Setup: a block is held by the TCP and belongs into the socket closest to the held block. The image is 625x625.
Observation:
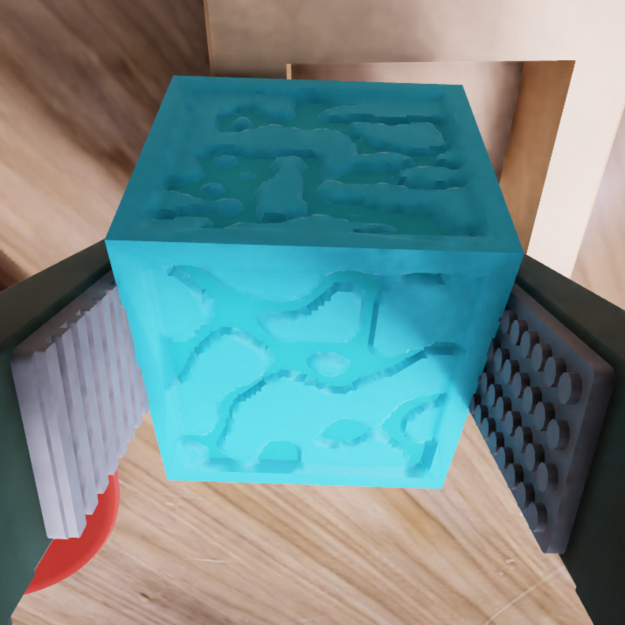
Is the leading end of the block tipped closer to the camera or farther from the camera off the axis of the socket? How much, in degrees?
closer, 7°
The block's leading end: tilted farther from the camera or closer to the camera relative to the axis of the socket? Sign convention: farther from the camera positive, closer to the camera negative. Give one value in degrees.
-7
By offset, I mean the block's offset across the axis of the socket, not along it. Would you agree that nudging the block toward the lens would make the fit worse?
Yes
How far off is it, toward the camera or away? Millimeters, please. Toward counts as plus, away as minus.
+5.3 mm
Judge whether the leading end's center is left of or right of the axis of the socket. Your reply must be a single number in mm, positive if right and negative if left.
-20.8
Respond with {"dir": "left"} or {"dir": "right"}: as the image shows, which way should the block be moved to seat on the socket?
{"dir": "right"}
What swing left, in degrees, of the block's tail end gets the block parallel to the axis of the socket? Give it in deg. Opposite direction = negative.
-2
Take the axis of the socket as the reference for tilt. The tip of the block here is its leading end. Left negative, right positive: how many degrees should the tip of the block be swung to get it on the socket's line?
-2°
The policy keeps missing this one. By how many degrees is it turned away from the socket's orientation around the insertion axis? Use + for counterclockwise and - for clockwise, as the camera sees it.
-2°
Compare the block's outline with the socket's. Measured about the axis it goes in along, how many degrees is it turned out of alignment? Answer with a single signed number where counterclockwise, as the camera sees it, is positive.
-2 degrees
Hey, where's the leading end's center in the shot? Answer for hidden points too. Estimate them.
(313, 212)
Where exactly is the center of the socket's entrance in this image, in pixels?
(414, 203)
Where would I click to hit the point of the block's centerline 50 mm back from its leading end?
(308, 390)
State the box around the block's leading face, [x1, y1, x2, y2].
[173, 75, 462, 311]
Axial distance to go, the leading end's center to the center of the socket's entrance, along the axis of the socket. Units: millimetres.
5.7 mm
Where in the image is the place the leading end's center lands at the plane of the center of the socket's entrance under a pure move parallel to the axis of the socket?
(312, 200)
